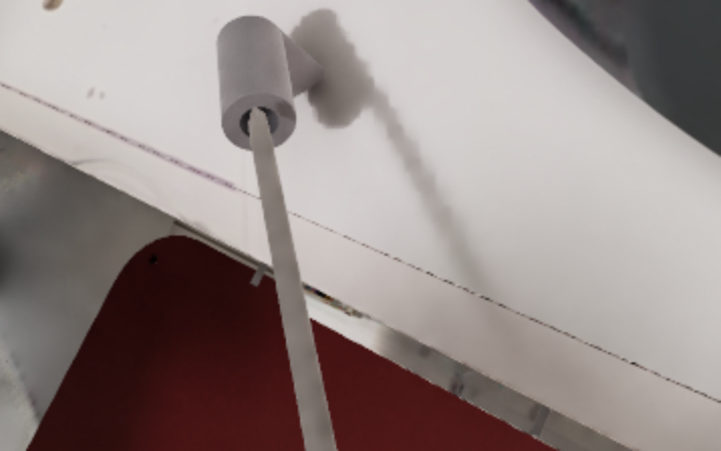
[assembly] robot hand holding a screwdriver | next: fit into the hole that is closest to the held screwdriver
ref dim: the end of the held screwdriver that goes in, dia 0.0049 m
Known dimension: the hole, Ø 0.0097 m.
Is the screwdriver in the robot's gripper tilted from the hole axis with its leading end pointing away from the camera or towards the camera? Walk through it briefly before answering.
If it were straight, the screwdriver would be seen about 37° from end-on
It's seen about 41° from end-on
Its rear end leans 41 - 37 = 4° away from the camera, so its leading end points towards the camera
Answer: towards
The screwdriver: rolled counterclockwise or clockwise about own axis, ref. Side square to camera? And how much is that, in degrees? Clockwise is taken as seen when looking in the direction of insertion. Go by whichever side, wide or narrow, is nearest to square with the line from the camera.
Can't tell exactly from this view: probably between 37° clockwise and 6° clockwise. I'd look again from closer, or from another side.
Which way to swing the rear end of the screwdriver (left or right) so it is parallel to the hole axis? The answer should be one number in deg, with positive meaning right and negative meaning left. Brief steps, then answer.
Leading end at x=254, y=107
50 mm back along its center line: x=287, y=277
If it were straight, that would be at x=273, y=268
The difference has a component of 12.6 px right
At about 5.33 px/mm, that's 12.6 / 5.33 = 2.4 mm
Its rear end leans asin(2.4 / 50) = 3° that way, so its leading end points left
Answer: -3
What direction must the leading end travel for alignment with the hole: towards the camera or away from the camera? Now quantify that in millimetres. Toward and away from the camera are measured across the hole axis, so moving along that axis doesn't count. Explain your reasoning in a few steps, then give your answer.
Leading end at x=254, y=107, hole at x=259, y=122
Gap along the axis ≈ 5.8 mm
Pushed straight in, it lands at x=253, y=93
Its miss has a component of 30.4 px towards the camera
Scale that way ≈ 3.31 px/mm
Offset = 30.4 / 3.31 = 9.2 mm
Answer: away, 9.2 mm
